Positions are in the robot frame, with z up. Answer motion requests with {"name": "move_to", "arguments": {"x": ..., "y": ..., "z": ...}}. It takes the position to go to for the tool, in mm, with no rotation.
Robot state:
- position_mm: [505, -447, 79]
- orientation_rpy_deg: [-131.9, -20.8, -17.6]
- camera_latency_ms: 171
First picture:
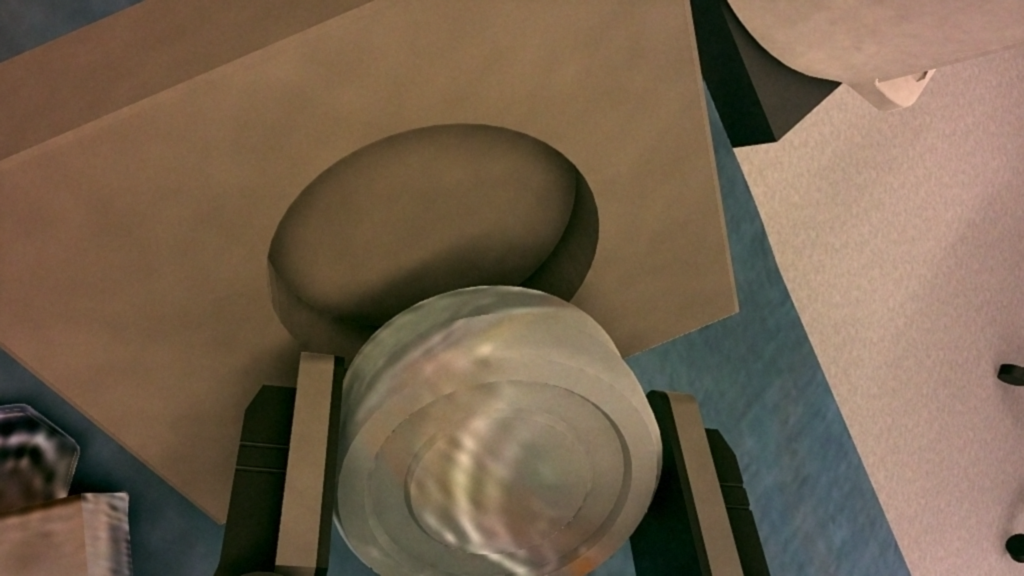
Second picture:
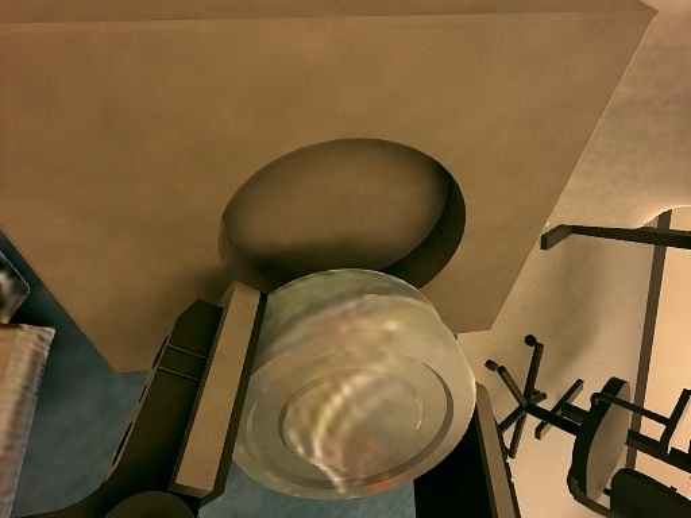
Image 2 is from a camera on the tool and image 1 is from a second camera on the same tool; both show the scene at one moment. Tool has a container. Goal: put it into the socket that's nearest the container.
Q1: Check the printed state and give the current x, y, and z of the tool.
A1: [505, -447, 79]
